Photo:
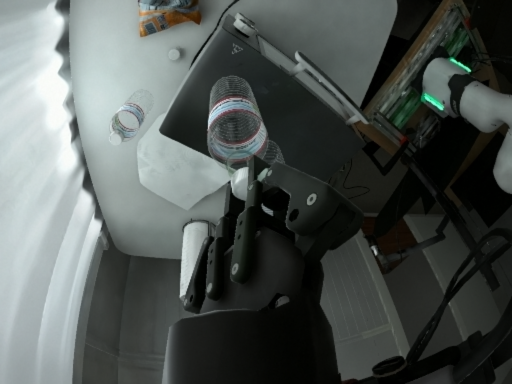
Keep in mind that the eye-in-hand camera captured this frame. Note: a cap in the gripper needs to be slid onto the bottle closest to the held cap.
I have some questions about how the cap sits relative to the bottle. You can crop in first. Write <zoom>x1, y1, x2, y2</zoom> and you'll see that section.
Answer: <zoom>200, 120, 300, 220</zoom>
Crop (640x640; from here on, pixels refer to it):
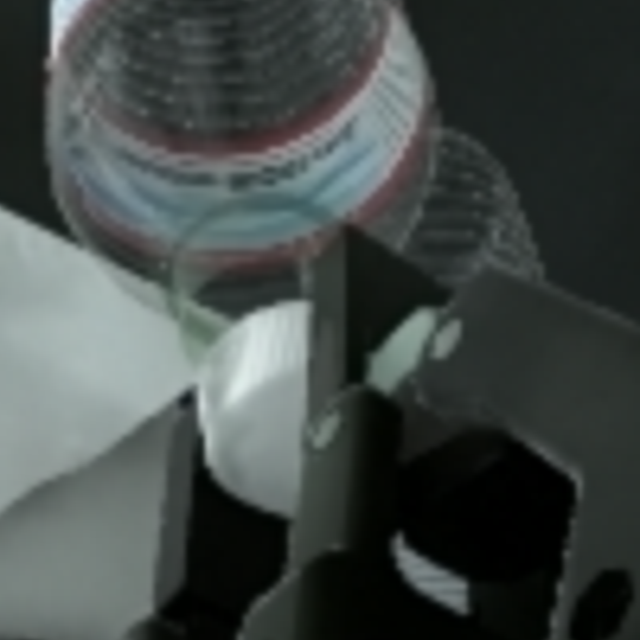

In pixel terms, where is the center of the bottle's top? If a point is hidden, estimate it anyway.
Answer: (261, 279)

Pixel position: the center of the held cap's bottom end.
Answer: (304, 384)

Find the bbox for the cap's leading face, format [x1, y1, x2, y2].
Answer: [196, 300, 409, 460]

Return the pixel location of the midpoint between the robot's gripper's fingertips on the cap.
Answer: (326, 368)

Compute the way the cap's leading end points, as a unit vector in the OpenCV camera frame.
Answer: [-0.16, -0.70, 0.69]

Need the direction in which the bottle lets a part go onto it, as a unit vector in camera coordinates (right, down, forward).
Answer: [-0.13, -0.69, 0.71]

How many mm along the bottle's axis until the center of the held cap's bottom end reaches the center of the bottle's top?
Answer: 25.2 mm

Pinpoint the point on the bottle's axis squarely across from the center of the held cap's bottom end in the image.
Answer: (278, 399)

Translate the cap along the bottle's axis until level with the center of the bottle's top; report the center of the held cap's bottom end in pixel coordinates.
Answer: (285, 265)

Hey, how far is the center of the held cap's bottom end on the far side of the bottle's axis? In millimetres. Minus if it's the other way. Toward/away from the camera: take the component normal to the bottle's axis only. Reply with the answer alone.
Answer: -1.9

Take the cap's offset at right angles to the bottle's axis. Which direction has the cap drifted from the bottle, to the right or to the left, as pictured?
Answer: It has drifted to the right.
